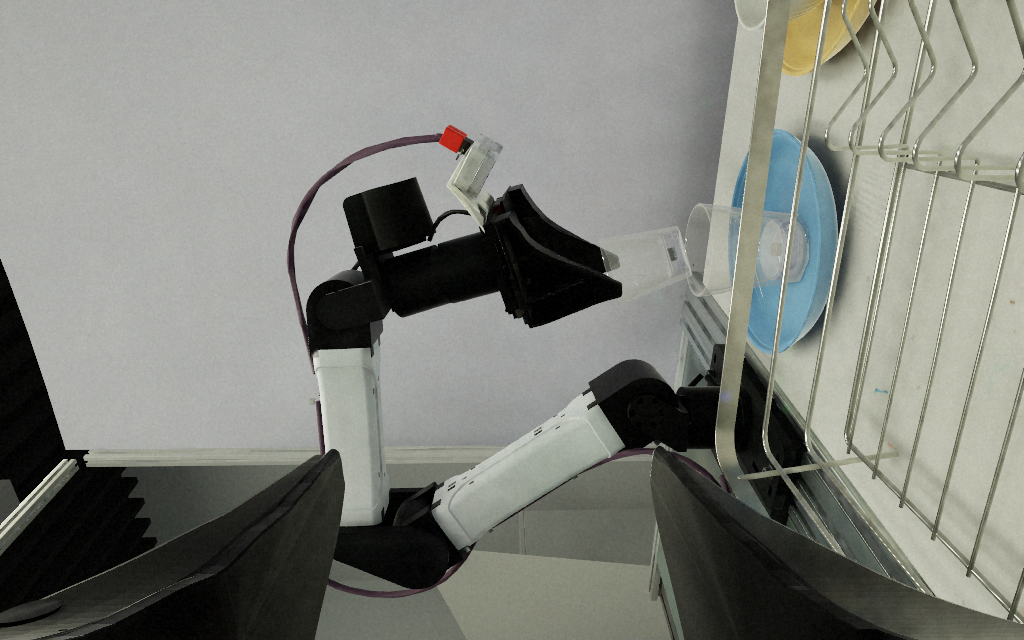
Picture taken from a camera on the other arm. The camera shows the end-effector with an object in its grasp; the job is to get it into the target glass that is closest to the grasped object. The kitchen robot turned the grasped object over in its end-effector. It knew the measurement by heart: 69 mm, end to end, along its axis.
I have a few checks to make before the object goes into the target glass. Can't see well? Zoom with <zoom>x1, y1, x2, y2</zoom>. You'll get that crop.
<zoom>580, 140, 730, 290</zoom>
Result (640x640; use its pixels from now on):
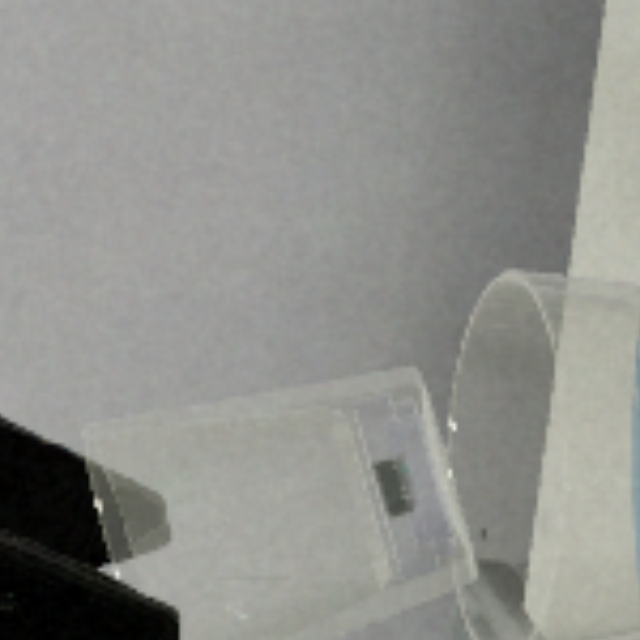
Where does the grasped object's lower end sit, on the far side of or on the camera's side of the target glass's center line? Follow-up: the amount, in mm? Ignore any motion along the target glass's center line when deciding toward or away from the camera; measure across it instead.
Unclear from this view: probably between 6.0 mm to the camera's side and 7.0 mm to the far side. A closer look or another angle would help.
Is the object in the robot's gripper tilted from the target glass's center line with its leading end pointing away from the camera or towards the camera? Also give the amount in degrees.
Towards, 14 degrees
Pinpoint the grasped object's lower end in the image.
(447,472)
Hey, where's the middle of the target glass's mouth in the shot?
(502,470)
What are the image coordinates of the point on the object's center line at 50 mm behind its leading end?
(211,541)
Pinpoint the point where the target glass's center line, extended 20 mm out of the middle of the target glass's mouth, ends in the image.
(406,471)
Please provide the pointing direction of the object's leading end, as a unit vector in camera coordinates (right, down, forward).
[0.93, -0.27, -0.24]
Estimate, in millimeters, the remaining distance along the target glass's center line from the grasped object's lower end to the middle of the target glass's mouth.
11.2 mm
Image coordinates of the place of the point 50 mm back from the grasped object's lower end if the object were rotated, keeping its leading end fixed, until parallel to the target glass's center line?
(206,475)
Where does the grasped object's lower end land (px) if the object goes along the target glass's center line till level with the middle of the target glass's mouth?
(500,471)
